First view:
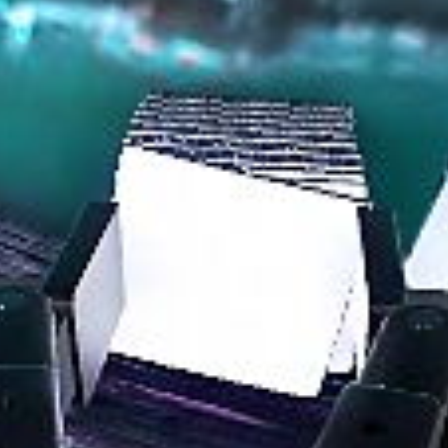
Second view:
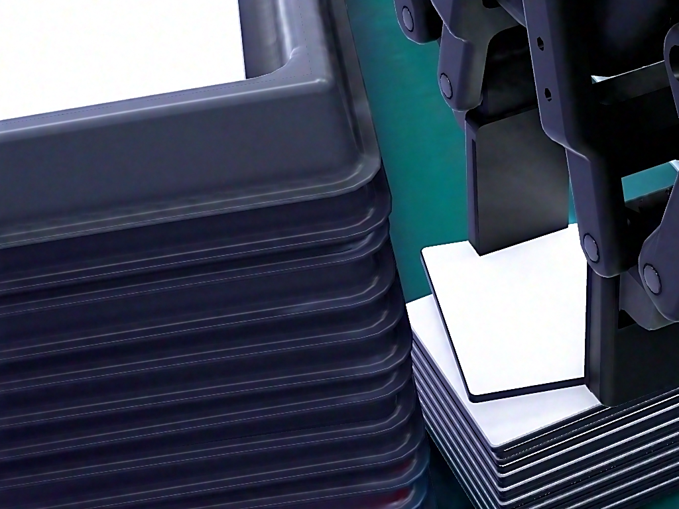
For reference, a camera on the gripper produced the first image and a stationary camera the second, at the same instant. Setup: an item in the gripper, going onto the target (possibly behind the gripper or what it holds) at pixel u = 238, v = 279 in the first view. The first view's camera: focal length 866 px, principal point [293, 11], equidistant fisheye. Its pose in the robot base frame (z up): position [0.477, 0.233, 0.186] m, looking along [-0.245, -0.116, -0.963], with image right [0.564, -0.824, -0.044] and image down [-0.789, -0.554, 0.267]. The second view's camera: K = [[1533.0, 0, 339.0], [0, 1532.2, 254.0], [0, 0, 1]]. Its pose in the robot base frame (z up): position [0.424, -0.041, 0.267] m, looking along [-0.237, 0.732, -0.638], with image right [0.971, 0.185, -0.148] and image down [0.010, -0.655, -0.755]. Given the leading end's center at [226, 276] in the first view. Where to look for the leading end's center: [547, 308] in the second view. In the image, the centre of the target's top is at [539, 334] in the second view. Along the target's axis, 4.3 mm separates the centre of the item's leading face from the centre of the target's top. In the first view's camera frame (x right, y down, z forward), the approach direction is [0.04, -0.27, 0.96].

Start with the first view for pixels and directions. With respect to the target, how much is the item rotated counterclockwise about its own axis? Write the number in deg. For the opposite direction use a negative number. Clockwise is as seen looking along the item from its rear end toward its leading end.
-12
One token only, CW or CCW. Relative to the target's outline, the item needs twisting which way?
CCW
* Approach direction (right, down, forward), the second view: [0.15, 0.76, 0.64]
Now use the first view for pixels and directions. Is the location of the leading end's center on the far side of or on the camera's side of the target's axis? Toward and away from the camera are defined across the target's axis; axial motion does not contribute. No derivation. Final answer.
Camera's side
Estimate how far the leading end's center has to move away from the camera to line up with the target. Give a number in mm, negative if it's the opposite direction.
3.1
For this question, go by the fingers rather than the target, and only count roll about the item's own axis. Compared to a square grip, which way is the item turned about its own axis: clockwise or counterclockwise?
Clockwise
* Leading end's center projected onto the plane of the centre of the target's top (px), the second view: [549, 323]
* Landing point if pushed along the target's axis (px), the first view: [228, 264]
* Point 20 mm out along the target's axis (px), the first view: [227, 339]
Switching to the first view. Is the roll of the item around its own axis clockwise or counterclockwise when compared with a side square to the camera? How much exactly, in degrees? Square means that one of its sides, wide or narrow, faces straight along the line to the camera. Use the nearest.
Clockwise, 2°
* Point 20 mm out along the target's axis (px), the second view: [532, 263]
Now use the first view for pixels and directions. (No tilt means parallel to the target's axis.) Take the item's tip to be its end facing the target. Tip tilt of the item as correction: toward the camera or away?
As correction, the tip should be tilted 5° toward the camera.
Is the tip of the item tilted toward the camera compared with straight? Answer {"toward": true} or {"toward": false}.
{"toward": false}
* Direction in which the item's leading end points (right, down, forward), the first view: [0.02, -0.19, 0.98]
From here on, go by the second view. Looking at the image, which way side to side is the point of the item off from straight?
Left
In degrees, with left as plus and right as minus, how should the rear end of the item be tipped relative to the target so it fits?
+5°
